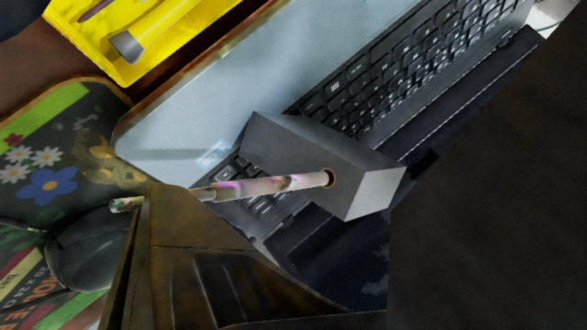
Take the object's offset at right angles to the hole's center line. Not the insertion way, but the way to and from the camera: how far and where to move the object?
5.7 mm farther from the camera
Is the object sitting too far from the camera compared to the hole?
No
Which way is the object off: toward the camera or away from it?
Toward the camera, 5.7 mm.
